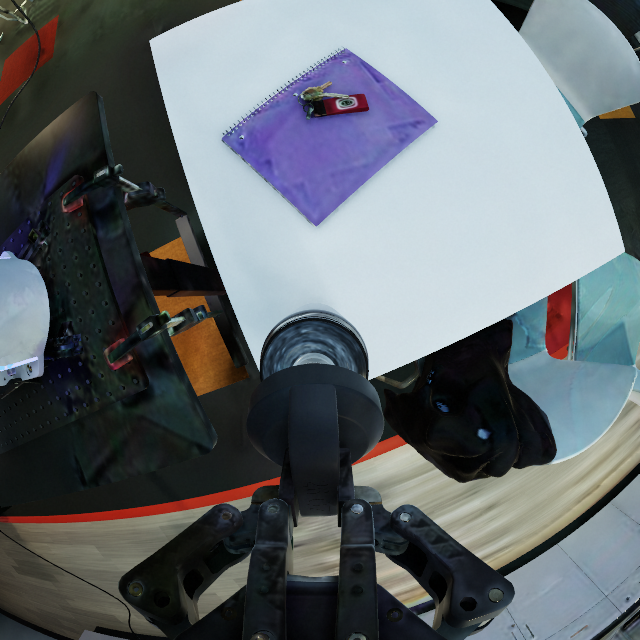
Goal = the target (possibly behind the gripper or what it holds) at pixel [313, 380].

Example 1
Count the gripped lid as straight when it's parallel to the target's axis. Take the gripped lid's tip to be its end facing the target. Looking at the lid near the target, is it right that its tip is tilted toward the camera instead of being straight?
Yes
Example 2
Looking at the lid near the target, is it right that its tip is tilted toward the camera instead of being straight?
Yes
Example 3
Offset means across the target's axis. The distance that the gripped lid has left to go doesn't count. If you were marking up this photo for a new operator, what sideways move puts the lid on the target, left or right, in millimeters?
Left, 1.1 mm
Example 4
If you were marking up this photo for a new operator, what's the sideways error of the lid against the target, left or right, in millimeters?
Right, 1.1 mm
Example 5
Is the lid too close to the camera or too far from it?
Too far
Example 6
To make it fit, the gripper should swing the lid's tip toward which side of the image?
Right
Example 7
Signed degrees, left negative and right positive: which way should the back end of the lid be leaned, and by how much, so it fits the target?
-2°
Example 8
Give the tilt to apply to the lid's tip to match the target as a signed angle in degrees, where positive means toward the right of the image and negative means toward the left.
+2°
